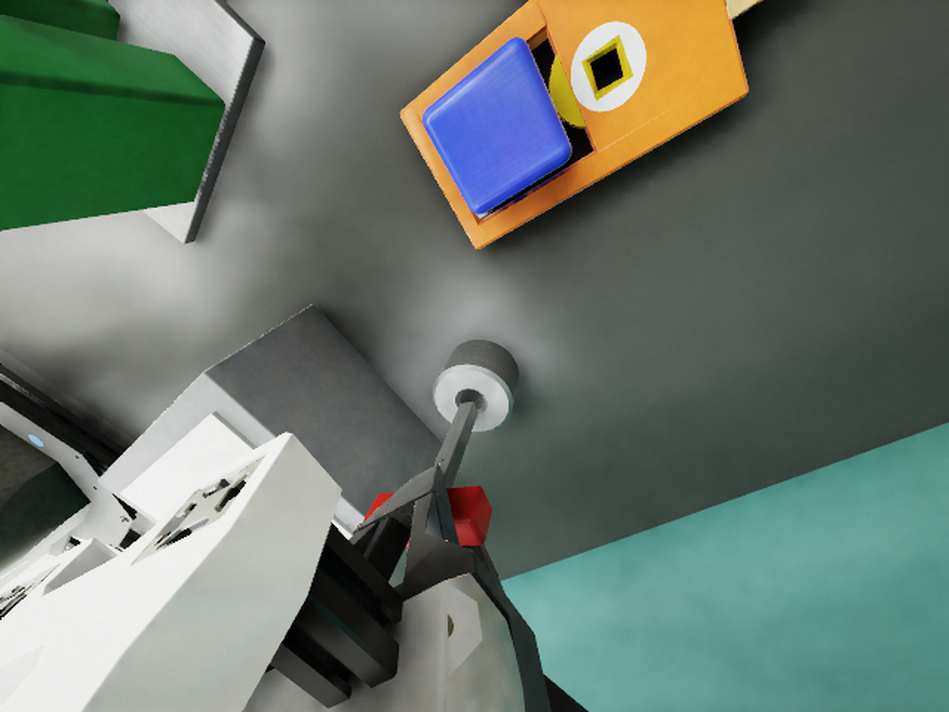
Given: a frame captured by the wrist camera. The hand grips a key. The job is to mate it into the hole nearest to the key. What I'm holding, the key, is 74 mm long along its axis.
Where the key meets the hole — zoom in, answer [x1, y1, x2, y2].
[400, 350, 550, 500]
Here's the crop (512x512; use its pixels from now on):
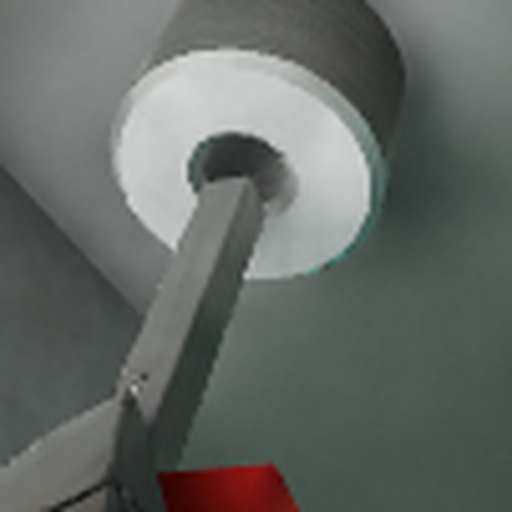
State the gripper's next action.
It's lined up and straight, so guide it straight in.
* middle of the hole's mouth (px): (242, 178)
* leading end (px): (236, 198)
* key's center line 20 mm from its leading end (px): (201, 285)
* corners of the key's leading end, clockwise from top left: (203, 181), (250, 172), (269, 215), (221, 222)
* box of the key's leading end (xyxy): [203, 172, 269, 222]
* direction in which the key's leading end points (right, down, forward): [0.23, -0.48, 0.85]
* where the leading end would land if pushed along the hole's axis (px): (243, 178)
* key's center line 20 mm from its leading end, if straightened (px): (203, 286)
